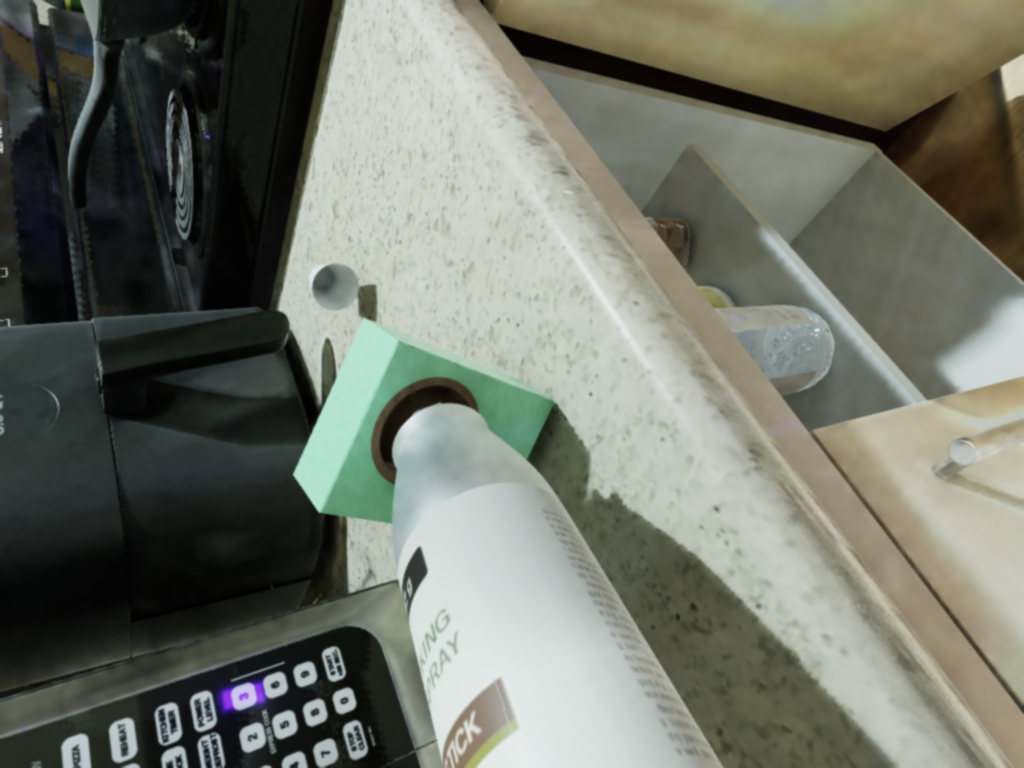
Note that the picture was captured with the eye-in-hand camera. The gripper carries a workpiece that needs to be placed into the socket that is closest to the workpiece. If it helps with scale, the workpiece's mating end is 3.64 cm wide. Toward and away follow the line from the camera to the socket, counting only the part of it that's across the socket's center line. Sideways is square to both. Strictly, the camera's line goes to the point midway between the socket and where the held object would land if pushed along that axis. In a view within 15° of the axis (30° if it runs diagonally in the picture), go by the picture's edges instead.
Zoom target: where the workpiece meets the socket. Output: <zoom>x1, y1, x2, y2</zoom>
<zoom>200, 258, 710, 768</zoom>
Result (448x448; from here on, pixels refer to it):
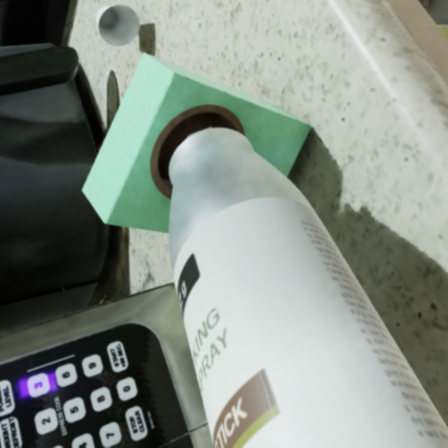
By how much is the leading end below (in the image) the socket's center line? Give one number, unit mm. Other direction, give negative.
-2.6
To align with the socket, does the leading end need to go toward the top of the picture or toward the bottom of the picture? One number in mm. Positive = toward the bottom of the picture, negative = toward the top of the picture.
2.6
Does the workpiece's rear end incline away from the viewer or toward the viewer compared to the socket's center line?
toward
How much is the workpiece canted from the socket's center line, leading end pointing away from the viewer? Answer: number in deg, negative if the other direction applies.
5
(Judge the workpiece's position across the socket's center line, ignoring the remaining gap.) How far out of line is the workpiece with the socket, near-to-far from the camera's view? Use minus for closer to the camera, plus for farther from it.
-4.9 mm
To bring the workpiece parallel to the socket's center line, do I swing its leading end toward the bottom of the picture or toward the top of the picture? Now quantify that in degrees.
16° down
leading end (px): (206, 152)
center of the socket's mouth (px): (200, 154)
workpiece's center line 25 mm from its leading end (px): (220, 186)
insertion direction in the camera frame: [-0.57, -0.34, 0.75]
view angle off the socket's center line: 38°
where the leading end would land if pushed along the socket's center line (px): (197, 144)
